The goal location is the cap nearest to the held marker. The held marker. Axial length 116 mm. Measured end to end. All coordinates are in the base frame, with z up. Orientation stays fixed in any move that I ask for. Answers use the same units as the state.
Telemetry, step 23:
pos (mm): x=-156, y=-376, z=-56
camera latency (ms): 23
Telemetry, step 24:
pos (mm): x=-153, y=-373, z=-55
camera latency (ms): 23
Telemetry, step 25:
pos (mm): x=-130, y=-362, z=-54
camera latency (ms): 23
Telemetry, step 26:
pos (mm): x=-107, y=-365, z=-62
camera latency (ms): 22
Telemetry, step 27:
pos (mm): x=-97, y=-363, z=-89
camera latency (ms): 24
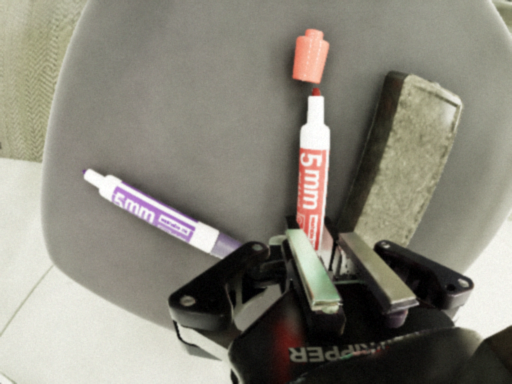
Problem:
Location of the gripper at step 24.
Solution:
x=-153, y=-373, z=-55
